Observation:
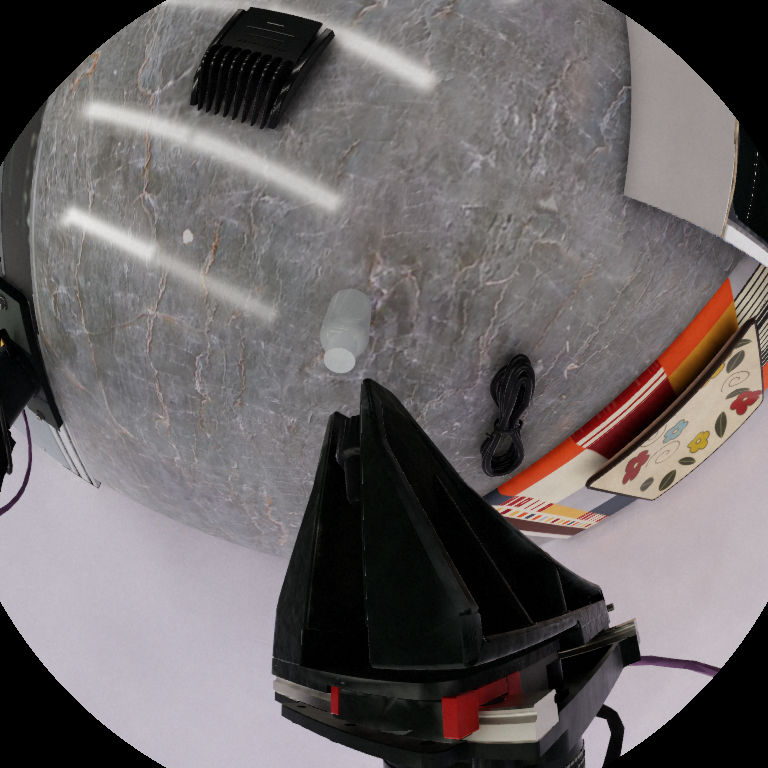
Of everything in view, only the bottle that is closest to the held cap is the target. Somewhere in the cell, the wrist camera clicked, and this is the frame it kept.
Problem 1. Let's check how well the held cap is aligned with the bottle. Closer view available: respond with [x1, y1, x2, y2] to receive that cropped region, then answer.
[240, 270, 510, 540]
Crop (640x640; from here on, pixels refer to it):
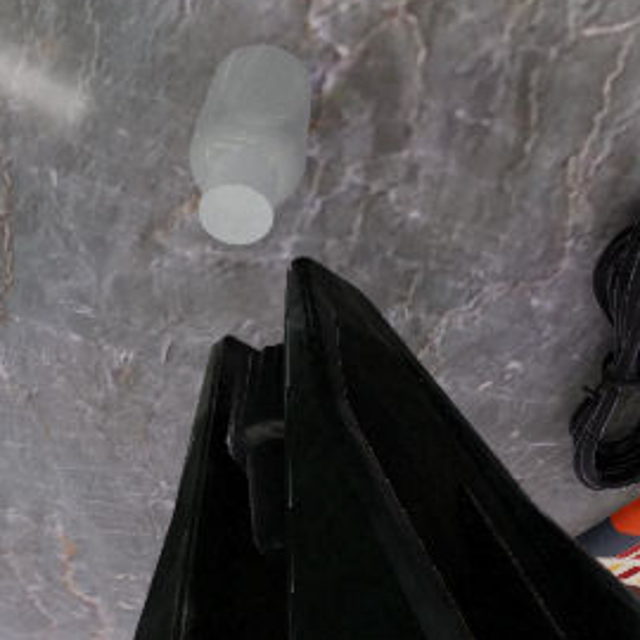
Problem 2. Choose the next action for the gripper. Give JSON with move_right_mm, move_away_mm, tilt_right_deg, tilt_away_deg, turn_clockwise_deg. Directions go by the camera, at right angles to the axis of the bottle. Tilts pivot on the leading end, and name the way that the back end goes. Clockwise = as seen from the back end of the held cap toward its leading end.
{"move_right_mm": -11.1, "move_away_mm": -5.0, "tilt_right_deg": 0, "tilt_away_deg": 0, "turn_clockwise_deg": 0}
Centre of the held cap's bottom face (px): x=293, y=381
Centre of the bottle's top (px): x=235, y=215
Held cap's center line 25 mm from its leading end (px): x=283, y=552
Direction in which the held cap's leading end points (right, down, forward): [0.00, -0.66, 0.75]
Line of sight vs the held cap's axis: 50°
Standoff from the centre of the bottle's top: 27 mm
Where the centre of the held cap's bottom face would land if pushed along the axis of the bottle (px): x=302, y=249
